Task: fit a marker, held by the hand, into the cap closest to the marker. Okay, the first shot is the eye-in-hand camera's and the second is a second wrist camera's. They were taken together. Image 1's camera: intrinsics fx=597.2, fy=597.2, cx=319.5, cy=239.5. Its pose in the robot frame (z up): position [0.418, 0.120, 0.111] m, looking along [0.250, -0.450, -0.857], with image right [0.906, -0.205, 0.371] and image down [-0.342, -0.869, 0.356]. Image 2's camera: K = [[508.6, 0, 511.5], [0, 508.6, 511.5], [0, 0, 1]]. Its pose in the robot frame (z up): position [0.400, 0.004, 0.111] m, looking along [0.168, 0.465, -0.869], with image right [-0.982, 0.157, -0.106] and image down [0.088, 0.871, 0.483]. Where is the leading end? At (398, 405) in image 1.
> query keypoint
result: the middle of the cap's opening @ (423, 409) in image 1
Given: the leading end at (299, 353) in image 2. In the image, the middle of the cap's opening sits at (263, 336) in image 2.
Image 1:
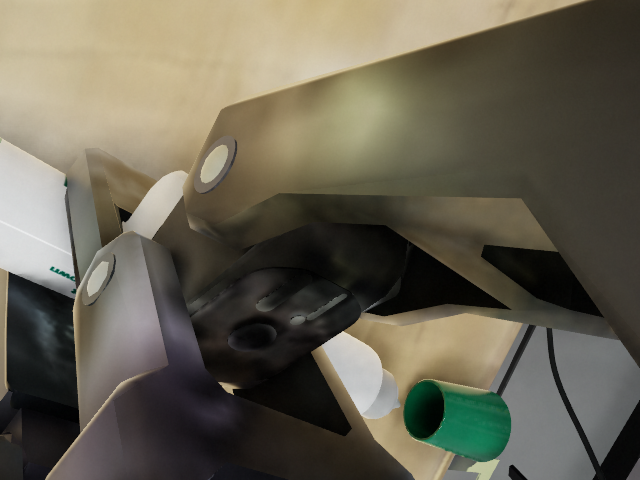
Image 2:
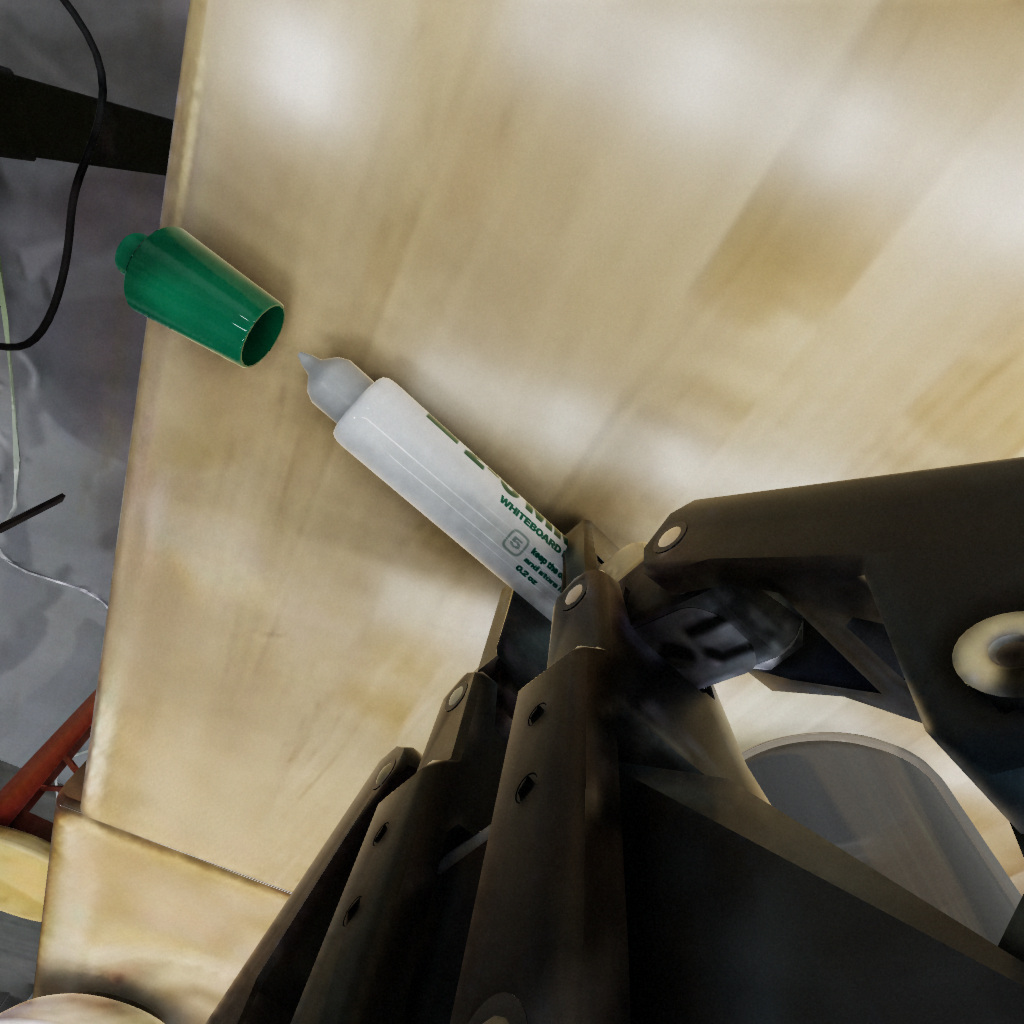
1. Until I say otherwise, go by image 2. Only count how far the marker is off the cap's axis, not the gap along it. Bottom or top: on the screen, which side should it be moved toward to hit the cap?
bottom
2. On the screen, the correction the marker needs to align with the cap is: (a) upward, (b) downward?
(b) downward
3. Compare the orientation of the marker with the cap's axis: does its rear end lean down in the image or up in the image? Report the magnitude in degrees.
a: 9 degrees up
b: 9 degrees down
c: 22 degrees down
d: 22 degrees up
b
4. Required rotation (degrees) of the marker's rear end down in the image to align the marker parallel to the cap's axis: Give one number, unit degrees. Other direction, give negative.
-9
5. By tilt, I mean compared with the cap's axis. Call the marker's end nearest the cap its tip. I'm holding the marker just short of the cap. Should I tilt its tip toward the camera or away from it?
Away from the camera.
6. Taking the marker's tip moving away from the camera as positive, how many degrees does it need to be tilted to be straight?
3°
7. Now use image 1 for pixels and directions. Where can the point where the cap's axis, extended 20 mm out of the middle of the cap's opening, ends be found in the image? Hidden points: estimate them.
(360, 392)
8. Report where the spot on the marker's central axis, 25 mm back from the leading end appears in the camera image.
(325, 368)
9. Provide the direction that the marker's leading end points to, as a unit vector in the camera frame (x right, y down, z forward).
[0.71, 0.47, 0.53]
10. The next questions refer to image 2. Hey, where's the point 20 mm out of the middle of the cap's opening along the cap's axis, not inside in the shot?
(352, 392)
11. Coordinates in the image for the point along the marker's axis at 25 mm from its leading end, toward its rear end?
(394, 436)
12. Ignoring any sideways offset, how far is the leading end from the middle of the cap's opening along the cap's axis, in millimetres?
7.3 mm
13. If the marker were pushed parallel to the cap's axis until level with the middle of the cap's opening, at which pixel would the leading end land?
(266, 332)
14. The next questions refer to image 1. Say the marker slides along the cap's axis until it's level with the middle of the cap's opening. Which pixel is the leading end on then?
(421, 411)
